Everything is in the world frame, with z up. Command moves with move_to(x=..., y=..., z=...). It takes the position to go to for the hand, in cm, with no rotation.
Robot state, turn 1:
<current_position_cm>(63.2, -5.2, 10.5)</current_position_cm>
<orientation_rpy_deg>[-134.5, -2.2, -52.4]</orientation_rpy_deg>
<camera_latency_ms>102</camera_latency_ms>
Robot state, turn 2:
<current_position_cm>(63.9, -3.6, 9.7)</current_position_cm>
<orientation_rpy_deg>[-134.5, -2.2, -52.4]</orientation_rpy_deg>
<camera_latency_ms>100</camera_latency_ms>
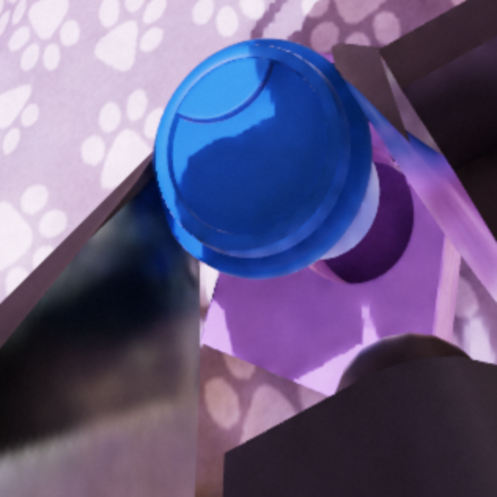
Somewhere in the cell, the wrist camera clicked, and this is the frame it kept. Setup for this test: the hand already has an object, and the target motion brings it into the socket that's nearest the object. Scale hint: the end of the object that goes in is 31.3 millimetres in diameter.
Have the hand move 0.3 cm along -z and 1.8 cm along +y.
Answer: move_to(x=63.9, y=-1.8, z=9.4)

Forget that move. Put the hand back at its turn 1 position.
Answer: move_to(x=63.2, y=-5.2, z=10.5)
